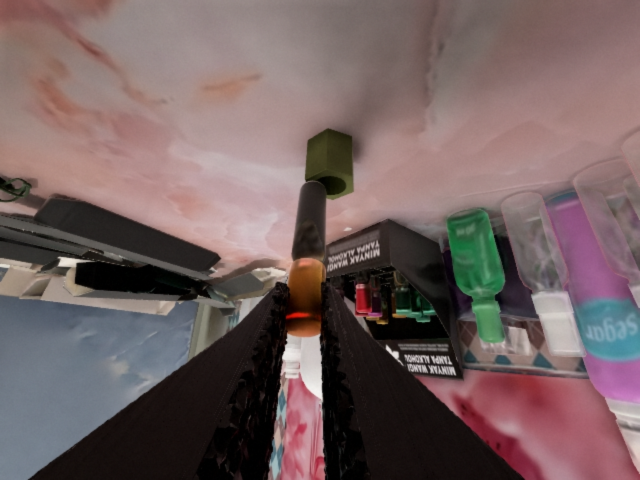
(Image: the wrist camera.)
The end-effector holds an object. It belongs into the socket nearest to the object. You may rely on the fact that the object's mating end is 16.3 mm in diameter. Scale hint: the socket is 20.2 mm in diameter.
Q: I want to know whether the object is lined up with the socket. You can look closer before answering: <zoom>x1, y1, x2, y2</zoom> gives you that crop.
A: <zoom>240, 150, 380, 290</zoom>
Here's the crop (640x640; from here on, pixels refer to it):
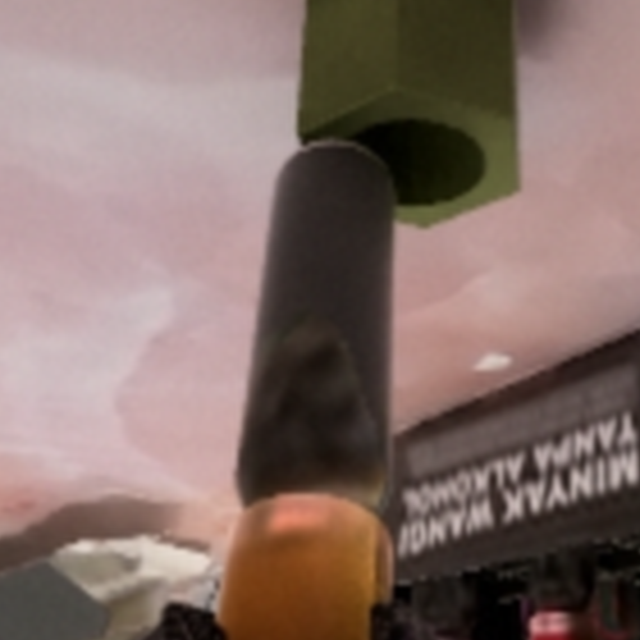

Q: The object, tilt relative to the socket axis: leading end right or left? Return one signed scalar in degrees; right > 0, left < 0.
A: 0

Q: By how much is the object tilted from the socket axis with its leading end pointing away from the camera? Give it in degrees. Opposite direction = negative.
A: 20

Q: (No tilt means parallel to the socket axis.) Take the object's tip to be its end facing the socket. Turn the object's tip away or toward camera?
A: toward

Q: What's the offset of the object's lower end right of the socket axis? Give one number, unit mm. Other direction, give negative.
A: -10.2

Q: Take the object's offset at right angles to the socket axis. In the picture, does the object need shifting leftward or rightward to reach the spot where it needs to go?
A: It needs shifting rightward.

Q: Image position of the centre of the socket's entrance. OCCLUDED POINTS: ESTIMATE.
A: (411, 165)

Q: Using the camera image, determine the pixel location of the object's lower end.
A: (334, 189)

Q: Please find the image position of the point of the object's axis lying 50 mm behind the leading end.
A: (311, 475)

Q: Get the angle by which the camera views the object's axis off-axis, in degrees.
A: 36 degrees

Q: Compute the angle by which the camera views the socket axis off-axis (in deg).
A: 55 degrees

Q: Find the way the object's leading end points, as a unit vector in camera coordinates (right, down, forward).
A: [0.03, -0.73, 0.68]

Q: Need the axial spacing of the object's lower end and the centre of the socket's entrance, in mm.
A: 4.8 mm

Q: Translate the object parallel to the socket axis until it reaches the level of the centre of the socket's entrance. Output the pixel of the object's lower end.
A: (336, 159)

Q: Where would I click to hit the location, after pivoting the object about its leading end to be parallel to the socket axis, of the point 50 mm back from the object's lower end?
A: (313, 550)
